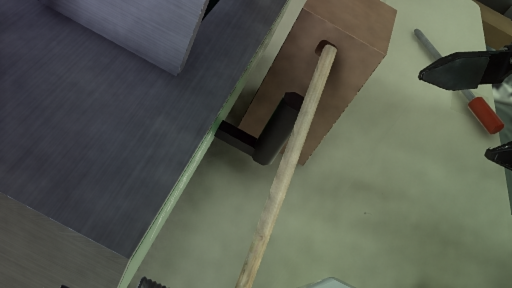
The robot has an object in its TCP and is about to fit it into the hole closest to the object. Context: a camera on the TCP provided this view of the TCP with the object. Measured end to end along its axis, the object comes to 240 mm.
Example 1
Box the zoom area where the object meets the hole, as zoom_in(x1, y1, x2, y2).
zoom_in(280, 0, 380, 100)
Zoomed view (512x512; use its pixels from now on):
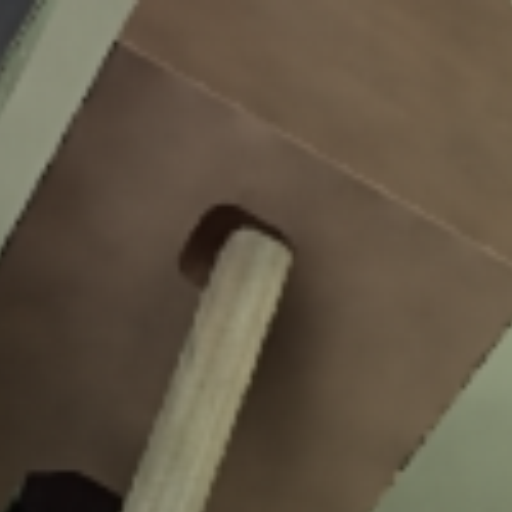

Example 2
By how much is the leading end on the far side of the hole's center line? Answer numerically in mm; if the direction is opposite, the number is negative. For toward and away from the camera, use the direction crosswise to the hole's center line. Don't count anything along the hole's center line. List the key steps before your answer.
Leading end at (255,255), hole at (235,257)
Gap along the axis ≈ 3.9 mm
Pushed straight in, it lands at (262,239)
Its miss has a component of 27.1 px closer to the camera
Scale that way ≈ 7.36 px/mm
Offset = 27.1 / 7.36 = 3.7 mm
So: -3.7

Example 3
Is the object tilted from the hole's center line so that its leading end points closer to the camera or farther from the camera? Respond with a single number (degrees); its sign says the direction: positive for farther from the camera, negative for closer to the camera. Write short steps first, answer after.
If it were straight, the object would be seen about 30° from end-on
It's seen about 43° from end-on
Its back end leans 43 - 30 = 13° farther from the camera, so its leading end points closer to the camera
So: -13
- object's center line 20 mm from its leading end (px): (213,370)
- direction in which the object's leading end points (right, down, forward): [0.32, -0.76, 0.56]
